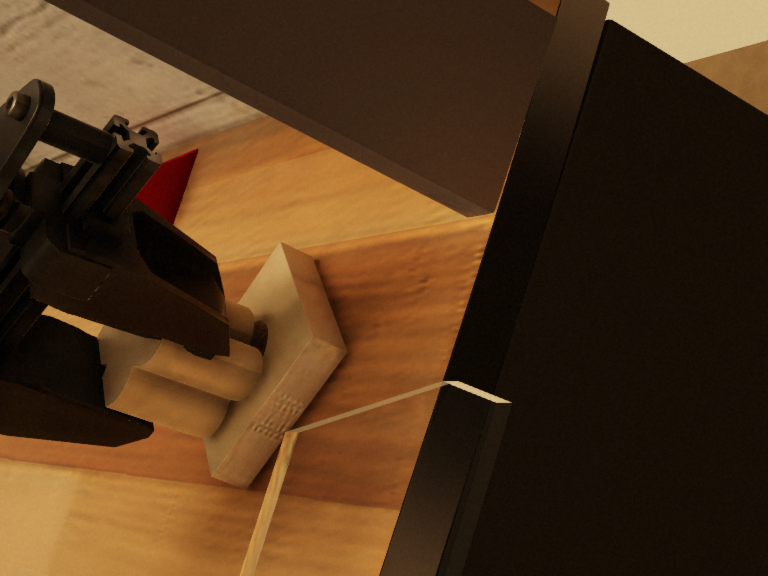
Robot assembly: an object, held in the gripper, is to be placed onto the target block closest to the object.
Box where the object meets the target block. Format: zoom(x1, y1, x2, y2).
zoom(10, 136, 450, 576)
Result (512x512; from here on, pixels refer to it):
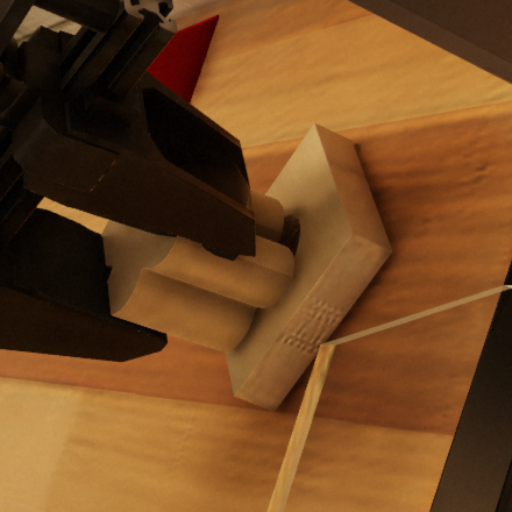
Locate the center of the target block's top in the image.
(275, 255)
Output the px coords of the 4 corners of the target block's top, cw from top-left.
(314, 117), (352, 232), (233, 402), (208, 275)
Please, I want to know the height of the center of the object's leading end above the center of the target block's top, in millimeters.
2.2
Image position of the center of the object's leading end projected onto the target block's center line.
(266, 251)
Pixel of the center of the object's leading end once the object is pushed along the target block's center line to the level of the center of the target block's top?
(260, 279)
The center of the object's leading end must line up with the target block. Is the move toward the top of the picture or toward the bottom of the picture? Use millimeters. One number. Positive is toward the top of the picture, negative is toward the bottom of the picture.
5.6
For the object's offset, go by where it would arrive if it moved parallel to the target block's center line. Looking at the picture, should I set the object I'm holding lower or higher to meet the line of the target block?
higher
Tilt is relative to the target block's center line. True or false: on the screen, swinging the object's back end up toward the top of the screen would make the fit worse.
False
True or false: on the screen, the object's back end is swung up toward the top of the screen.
False
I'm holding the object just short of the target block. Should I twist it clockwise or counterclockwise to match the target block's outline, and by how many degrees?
Counterclockwise, 11 degrees.
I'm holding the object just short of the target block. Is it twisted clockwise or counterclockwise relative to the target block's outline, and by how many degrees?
Clockwise, 11 degrees.
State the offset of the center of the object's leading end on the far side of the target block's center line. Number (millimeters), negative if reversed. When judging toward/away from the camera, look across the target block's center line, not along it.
2.1
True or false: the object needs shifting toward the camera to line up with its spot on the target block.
True
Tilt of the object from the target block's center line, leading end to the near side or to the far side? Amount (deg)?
7 degrees to the far side
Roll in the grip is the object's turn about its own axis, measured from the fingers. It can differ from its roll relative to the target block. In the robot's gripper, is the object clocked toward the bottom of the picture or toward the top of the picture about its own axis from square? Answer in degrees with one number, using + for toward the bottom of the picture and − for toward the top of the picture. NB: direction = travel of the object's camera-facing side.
-1
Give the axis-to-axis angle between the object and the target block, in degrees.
8
